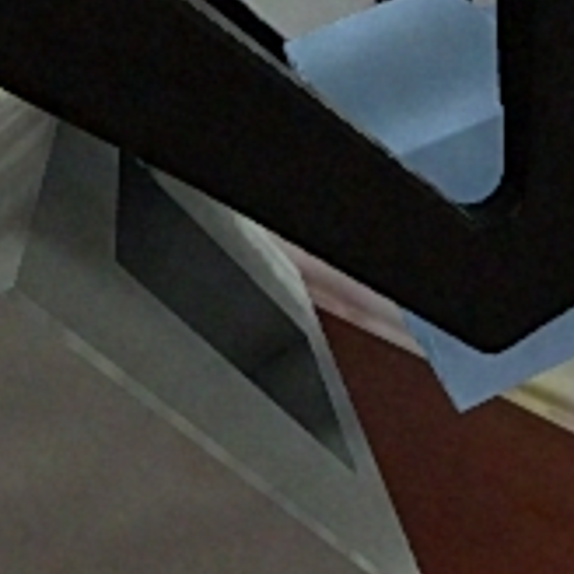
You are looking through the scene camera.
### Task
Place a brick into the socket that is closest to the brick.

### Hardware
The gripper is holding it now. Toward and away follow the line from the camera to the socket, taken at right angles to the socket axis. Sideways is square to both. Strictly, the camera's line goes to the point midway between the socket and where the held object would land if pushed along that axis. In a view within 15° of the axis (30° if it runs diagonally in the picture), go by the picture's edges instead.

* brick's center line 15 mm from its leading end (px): [493, 178]

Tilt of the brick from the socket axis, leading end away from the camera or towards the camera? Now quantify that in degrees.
towards, 7°

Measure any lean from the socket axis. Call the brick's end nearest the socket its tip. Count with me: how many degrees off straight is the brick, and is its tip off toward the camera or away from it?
7 degrees, toward the camera.

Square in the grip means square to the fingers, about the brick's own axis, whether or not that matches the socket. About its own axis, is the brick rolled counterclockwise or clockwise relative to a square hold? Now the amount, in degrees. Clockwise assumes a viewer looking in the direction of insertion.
counterclockwise, 6°
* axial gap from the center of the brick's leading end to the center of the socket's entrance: 16.7 mm
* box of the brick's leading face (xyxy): [280, 43, 460, 415]
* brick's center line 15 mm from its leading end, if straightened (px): [480, 148]
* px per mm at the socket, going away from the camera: 2.1
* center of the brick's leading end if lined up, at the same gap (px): [357, 214]
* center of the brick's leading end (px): [372, 232]

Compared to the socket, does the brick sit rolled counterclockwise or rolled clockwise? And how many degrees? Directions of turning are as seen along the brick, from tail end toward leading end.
counterclockwise, 8°
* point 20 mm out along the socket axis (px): [381, 195]

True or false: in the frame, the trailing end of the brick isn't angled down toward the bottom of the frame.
False

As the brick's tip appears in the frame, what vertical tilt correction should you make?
Tip tilted down
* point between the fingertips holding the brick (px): [485, 250]
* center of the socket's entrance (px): [237, 307]
